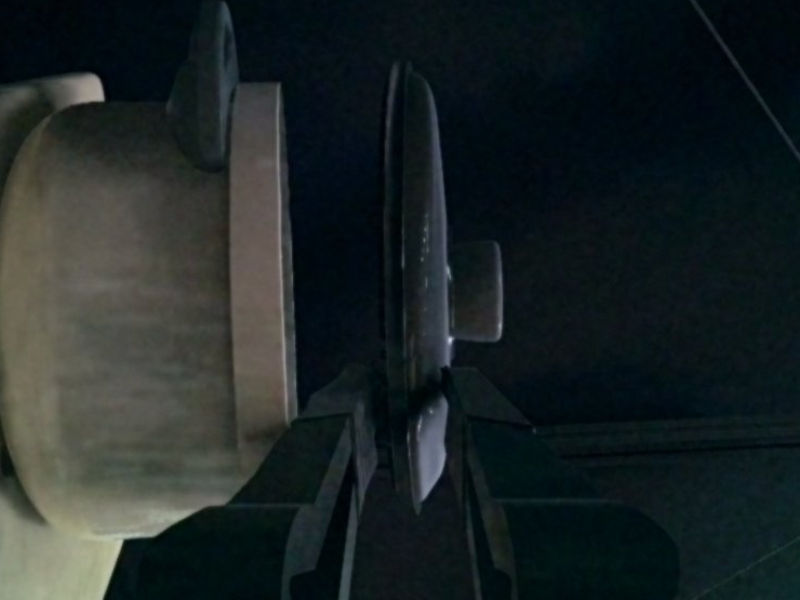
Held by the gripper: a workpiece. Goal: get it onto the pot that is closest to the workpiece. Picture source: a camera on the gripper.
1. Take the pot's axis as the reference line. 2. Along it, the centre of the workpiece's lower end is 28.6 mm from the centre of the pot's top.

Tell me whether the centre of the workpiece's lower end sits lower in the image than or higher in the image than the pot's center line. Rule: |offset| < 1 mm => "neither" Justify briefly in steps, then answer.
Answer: Leading end at (395, 287), pot at (290, 312)
Gap along the axis ≈ 28.6 mm
Pushed straight on, it lands at (290, 291)
Its miss has a component of 20.8 px toward the top of the picture
Scale that way ≈ 3.78 px/mm
Offset = 20.8 / 3.78 = 5.5 mm
So: Higher
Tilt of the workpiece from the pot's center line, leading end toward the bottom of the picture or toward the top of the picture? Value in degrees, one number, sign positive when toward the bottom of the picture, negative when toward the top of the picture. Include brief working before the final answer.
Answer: Leading end at (395, 287)
20 mm back along its center line: (469, 285)
If it were straight, that would be at (467, 284)
The difference has a component of 1.1 px toward the bottom of the picture
At about 3.65 px/mm, that's 1.1 / 3.65 = 0.3 mm
Its back end leans asin(0.3 / 20) = 1° that way, so its leading end points toward the top of the picture
So: -1
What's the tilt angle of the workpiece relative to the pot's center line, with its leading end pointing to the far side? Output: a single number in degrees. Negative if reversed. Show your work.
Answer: If it were straight, the workpiece would be seen about 96° from end-on
It's seen about 86° from end-on
Its back end leans 96 - 86 = 10° to the near side, so its leading end points to the far side
So: 10
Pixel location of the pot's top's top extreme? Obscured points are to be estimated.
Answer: (282, 87)
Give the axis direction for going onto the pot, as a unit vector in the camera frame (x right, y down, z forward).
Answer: [-0.99, 0.04, -0.10]
